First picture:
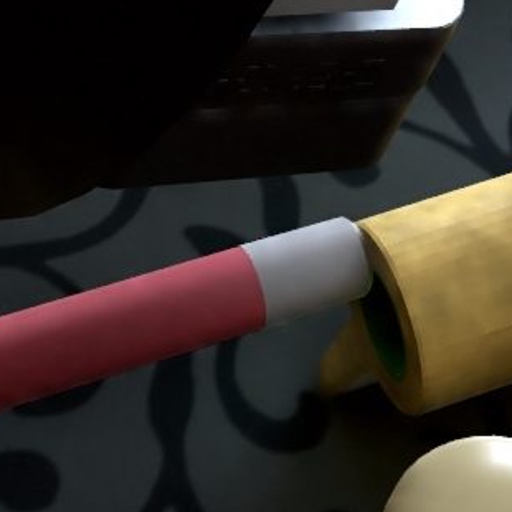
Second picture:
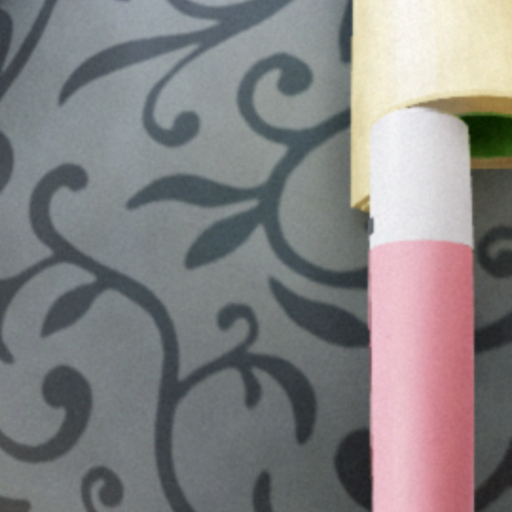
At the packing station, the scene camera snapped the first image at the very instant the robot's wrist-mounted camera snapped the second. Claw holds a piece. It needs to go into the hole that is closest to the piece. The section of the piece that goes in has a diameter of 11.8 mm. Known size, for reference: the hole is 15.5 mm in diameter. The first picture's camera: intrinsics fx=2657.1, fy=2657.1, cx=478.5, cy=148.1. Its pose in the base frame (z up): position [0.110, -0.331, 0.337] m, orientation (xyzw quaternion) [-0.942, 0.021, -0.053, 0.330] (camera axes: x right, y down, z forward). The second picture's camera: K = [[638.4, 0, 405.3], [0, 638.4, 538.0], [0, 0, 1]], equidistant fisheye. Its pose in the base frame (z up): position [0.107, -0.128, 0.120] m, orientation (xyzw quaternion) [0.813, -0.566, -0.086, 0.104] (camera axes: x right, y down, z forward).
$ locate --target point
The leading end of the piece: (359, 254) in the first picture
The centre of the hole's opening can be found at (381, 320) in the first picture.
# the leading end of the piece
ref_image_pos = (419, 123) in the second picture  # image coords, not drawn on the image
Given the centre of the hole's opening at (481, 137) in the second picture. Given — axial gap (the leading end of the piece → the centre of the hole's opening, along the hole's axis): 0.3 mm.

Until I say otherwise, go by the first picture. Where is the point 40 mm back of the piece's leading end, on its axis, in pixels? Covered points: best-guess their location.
(78, 339)
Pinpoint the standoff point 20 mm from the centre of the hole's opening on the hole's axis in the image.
(244, 365)
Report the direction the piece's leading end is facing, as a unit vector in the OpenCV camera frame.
[0.90, -0.26, 0.35]
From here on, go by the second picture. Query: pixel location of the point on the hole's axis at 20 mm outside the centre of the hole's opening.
(483, 289)
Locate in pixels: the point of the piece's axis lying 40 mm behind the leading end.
(423, 460)
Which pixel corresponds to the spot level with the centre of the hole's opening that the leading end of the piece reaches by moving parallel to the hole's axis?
(419, 120)
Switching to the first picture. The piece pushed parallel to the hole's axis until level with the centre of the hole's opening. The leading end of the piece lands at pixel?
(361, 253)
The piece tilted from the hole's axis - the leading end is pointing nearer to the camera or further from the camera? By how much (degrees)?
Further, 2°
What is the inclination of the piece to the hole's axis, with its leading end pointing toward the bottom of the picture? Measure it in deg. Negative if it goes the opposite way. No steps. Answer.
1
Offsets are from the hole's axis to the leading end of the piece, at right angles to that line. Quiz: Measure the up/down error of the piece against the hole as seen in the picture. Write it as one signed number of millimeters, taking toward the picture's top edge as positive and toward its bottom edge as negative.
+9.4 mm
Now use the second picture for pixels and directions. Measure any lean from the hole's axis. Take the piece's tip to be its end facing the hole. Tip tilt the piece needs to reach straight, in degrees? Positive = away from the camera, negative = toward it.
-2°
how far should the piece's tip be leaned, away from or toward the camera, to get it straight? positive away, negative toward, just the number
-2°
